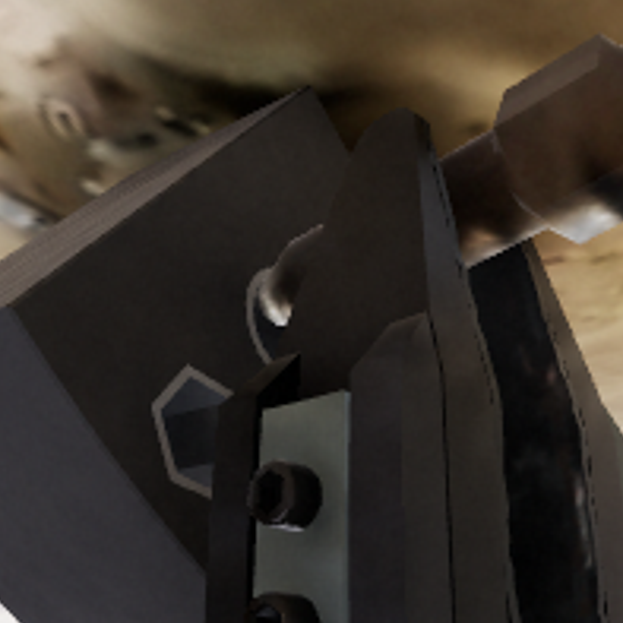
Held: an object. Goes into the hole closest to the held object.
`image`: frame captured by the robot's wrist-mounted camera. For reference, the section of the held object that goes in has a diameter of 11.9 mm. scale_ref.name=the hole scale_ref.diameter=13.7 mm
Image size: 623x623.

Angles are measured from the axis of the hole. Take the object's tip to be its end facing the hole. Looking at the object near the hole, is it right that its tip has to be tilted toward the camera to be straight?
Yes
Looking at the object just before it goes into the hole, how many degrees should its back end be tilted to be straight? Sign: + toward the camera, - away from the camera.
-5°
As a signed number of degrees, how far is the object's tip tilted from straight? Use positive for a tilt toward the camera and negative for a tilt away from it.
-5°
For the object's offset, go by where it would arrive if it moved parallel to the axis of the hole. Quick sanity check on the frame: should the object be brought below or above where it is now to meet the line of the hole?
Below
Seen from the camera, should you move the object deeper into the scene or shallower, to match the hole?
Deeper
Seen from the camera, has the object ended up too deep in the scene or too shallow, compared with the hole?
Too shallow
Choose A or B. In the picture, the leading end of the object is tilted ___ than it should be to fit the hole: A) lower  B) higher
A
